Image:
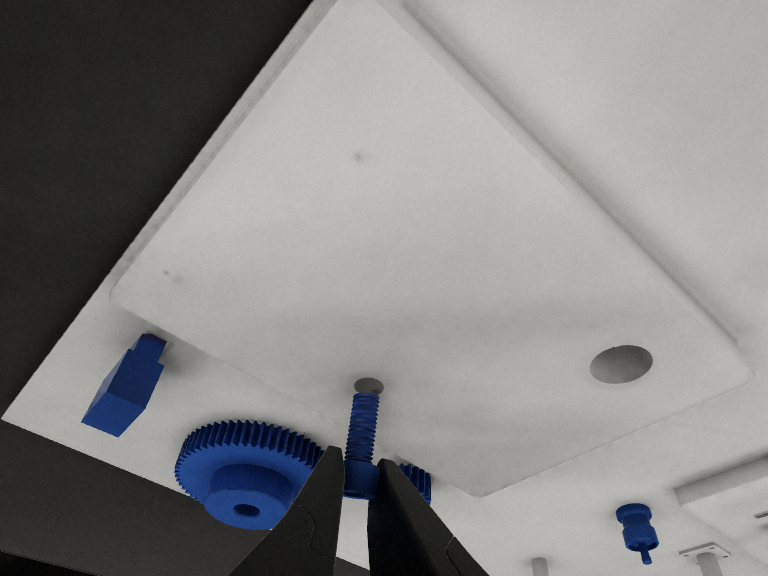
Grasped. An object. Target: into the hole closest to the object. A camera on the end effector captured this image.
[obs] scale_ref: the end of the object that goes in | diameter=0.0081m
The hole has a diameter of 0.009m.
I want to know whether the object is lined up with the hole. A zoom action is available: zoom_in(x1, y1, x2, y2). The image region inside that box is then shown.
zoom_in(270, 340, 440, 510)
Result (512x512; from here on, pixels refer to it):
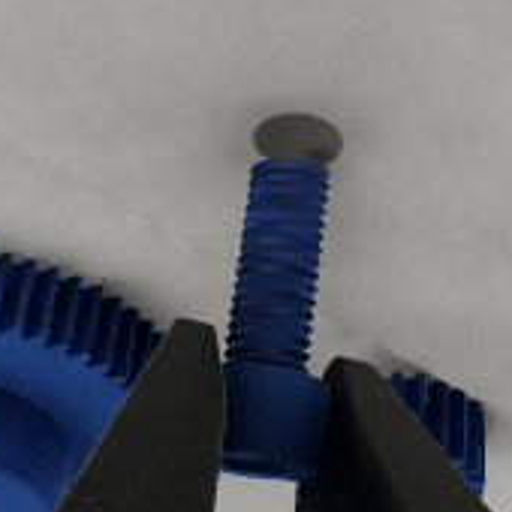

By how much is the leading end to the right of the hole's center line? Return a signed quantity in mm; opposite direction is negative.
0

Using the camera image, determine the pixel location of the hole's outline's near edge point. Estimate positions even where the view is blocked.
(300, 114)

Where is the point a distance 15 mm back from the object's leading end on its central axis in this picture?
(270, 322)

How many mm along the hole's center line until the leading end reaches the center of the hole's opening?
4 mm

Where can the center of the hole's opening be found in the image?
(298, 142)

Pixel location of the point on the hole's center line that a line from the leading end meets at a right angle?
(295, 171)

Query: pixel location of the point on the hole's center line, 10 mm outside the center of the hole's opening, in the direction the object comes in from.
(290, 225)

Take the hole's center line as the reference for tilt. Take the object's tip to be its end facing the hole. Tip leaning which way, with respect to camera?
Toward the camera.

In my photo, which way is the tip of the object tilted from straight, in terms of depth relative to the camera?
Toward the camera

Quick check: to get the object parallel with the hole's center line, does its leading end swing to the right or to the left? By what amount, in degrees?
2° left

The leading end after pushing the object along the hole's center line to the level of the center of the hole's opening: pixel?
(293, 143)

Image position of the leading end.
(291, 172)

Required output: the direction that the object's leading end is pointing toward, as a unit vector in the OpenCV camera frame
[0.11, -0.86, 0.50]
